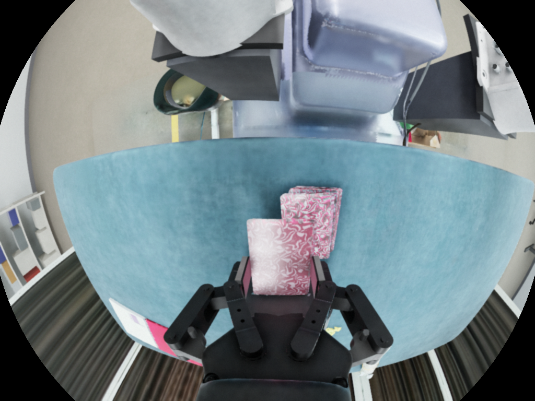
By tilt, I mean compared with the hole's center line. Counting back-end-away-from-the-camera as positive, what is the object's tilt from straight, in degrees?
2 degrees

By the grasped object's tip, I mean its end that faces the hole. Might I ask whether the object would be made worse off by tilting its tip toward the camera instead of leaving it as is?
Yes

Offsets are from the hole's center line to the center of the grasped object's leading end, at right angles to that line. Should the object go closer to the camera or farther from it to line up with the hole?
Farther

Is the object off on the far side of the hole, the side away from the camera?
No

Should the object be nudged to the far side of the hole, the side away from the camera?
Yes
